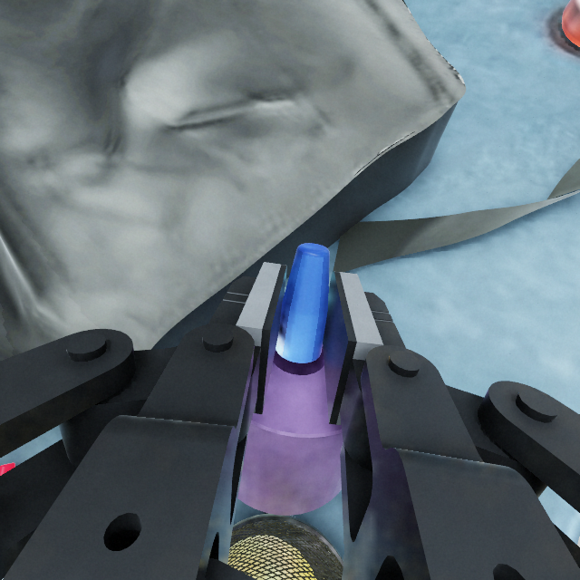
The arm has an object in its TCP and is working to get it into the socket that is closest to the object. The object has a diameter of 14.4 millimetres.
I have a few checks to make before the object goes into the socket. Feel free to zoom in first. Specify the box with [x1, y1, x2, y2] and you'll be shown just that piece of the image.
[170, 170, 430, 430]
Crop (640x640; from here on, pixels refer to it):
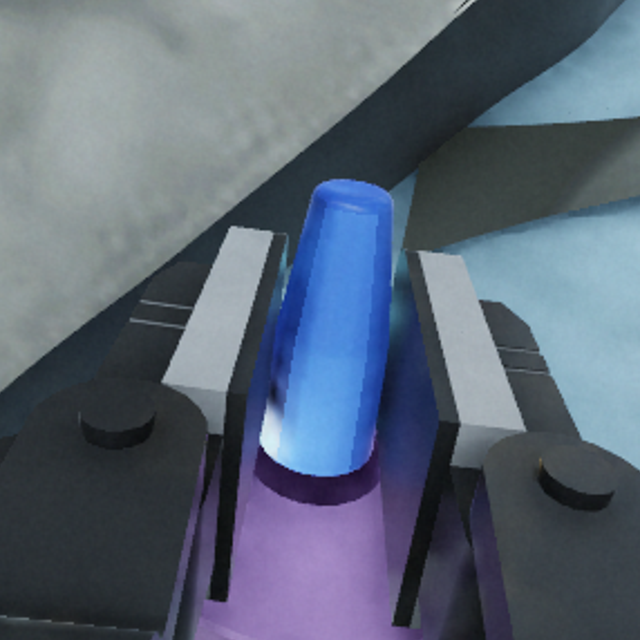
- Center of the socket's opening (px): [315, 451]
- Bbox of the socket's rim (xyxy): [244, 403, 385, 506]
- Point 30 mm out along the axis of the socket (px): [350, 257]
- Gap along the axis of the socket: 4.0 mm
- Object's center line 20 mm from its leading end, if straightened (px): [338, 313]
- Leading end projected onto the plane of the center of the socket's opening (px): [311, 464]
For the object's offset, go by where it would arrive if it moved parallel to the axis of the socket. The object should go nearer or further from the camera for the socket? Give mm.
Further, 2.6 mm.
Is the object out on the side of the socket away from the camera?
No
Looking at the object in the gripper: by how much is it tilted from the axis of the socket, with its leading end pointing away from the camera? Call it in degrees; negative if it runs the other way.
-8
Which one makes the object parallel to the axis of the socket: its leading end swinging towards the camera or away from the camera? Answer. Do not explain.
Away
